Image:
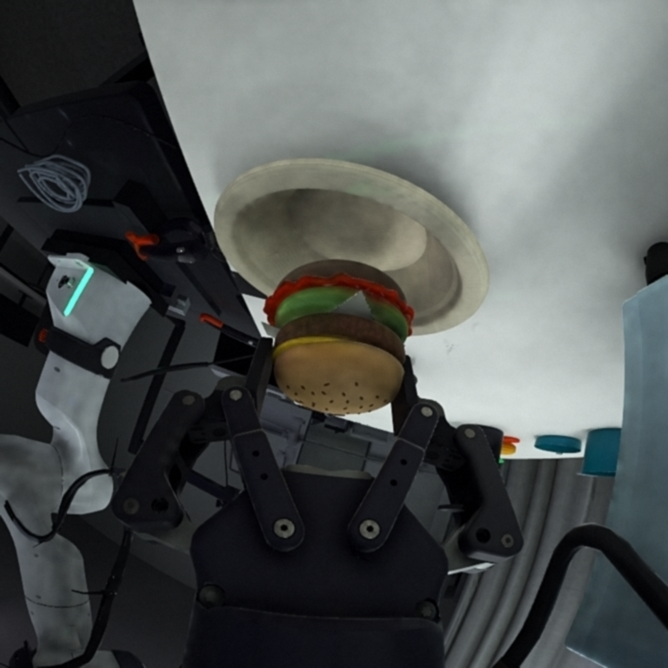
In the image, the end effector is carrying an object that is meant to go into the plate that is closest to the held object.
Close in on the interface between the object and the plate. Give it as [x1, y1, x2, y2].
[200, 80, 570, 450]
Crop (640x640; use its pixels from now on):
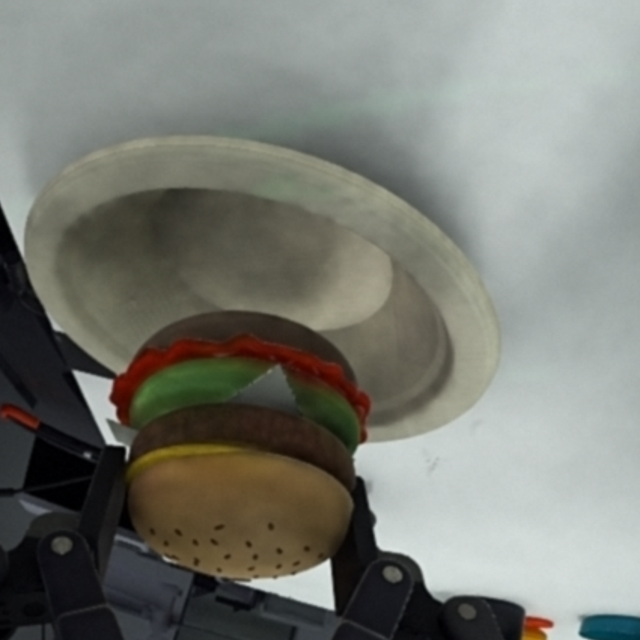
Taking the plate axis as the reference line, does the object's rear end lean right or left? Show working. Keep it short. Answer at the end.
Leading end at (244, 381)
50 mm back along its center line: (228, 521)
If it were straight, that would be at (197, 523)
The difference has a component of 27.6 px right
At about 3.39 px/mm, that's 27.6 / 3.39 = 8.1 mm
Its rear end leans asin(8.1 / 50) = 9° that way, so its leading end points left
Answer: Right
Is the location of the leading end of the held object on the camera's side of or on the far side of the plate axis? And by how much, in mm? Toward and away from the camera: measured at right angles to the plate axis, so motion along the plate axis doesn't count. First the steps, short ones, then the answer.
Leading end at (244, 381), plate at (250, 338)
Gap along the axis ≈ 11.5 mm
Pushed straight in, it lands at (253, 352)
Its miss has a component of 11.8 px away from the camera
Scale that way ≈ 1.46 px/mm
Offset = 11.8 / 1.46 = 8.1 mm
Answer: 8.1 mm to the far side
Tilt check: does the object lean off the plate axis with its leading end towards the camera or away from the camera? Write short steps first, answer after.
If it were straight, the object would be seen about 65° from end-on
It's seen about 54° from end-on
Its rear end leans 65 - 54 = 11° towards the camera, so its leading end points away from the camera
Answer: Away
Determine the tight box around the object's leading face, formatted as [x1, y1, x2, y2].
[138, 306, 351, 436]
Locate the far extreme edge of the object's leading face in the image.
(229, 434)
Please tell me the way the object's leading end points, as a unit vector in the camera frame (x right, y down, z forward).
[0.10, -0.86, 0.50]
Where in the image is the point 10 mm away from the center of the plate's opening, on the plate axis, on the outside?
(241, 364)
